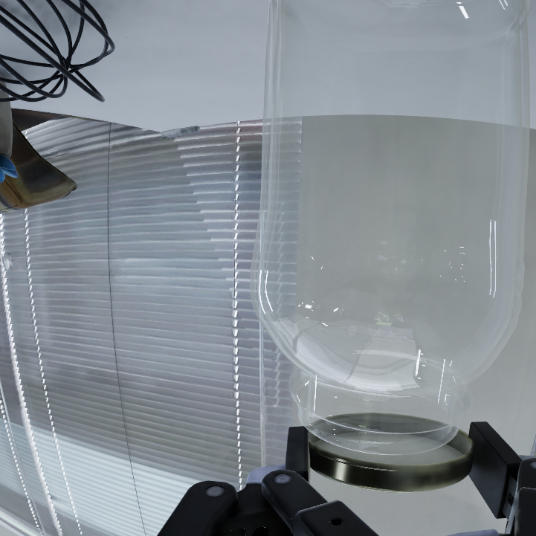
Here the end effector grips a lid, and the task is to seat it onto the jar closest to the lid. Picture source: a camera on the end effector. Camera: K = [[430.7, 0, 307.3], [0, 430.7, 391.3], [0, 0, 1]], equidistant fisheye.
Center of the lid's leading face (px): [389, 434]
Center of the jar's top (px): [378, 414]
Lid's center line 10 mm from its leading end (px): [387, 458]
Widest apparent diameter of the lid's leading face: 173 px
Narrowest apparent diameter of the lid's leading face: 52 px
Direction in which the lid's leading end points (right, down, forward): [0.03, -0.98, -0.21]
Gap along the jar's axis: 12 mm
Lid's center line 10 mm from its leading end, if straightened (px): [386, 456]
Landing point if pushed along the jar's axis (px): [393, 405]
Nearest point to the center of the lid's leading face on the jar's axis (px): [374, 444]
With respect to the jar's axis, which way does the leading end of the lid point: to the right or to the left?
Left
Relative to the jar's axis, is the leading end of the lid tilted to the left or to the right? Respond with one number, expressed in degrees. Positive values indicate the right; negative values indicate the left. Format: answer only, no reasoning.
-3
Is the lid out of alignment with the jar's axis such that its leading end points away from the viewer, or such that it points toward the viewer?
Away
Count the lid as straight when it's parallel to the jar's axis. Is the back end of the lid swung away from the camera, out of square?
No
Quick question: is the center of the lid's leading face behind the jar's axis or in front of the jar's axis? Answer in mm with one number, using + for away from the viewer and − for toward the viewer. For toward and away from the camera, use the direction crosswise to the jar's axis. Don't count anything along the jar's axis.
10
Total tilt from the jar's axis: 11 deg
